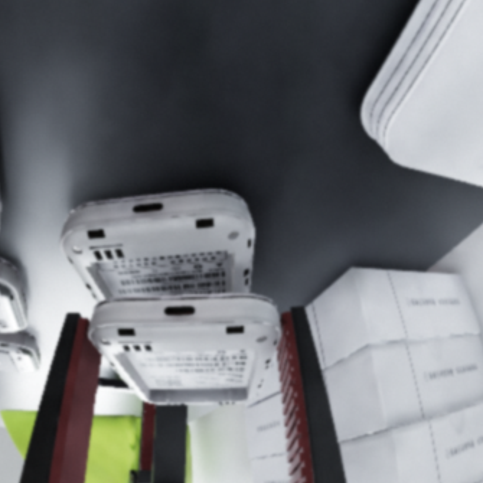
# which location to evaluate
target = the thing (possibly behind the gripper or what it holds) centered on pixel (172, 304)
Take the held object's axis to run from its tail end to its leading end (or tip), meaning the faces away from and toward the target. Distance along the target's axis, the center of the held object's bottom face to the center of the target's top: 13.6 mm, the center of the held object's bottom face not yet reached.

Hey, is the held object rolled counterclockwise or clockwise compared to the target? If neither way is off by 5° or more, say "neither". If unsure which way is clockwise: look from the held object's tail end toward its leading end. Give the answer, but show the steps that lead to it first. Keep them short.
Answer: Across its leading end, its midline runs from [124, 349] to [262, 346]
Matched to the target, that would run from [124, 349] to [262, 345]
So it's rolled about 1° clockwise
=> neither

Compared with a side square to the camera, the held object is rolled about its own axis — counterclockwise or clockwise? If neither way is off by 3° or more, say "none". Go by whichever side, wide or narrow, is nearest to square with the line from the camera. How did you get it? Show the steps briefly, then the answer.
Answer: Across its leading end, its midline runs from [124, 349] to [262, 346]
Square to the camera, that would run from [123, 347] to [261, 347]
So it's rolled about 4° counterclockwise
=> counterclockwise

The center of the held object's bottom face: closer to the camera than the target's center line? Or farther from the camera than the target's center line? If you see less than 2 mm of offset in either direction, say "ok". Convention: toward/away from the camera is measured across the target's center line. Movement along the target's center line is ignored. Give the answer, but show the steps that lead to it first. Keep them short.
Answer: Leading end at [192, 349], target at [172, 304]
Gap along the axis ≈ 13.6 mm
Pushed straight on, it lands at [190, 319]
Its miss has a component of 15.5 px farther from the camera
Scale that way ≈ 0.93 px/mm
Offset = 15.5 / 0.93 = 16.7 mm
=> farther

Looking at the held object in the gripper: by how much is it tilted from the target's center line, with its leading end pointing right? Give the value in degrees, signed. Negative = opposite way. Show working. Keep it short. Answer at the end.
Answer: Leading end at [192, 349]
10 mm back along its center line: [192, 371]
If it were straight, that would be at [193, 371]
The difference has a component of 1.5 px left
At about 2.42 px/mm, that's 1.5 / 2.42 = 0.6 mm
Its tail end leans asin(0.6 / 10) = 3° that way, so its leading end points right
=> 3

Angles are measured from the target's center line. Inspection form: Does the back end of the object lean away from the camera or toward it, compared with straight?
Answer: The back end leans 2° toward the camera.

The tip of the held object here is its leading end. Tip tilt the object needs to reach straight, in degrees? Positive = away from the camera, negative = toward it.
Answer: -2°
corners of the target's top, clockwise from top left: [57, 241], [248, 222], [240, 339], [130, 348]
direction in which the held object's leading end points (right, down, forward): [0.00, -0.80, 0.60]
